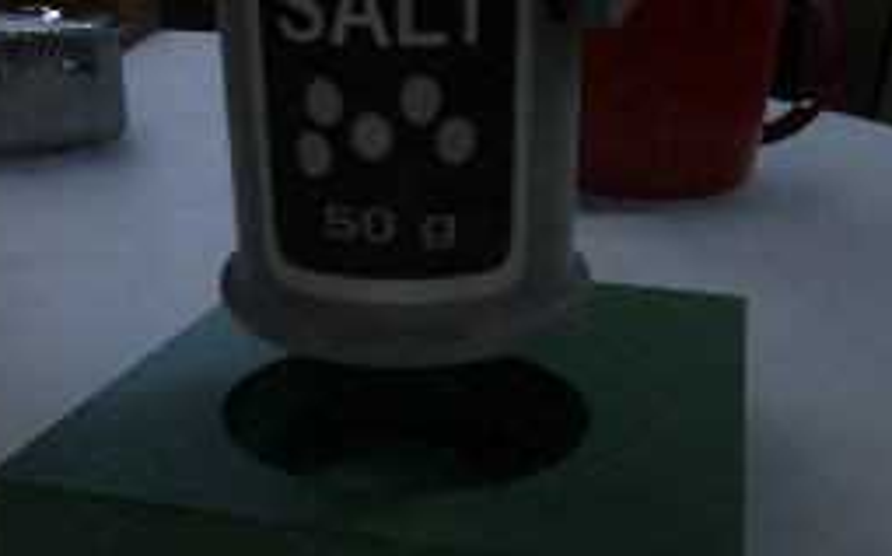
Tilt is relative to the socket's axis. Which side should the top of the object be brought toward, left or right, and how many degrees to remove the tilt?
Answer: Right, 2°

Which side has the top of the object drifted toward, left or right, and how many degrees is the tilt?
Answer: Left, 2°

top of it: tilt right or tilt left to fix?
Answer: right

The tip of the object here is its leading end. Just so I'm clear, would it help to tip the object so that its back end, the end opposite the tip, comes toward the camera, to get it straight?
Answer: No
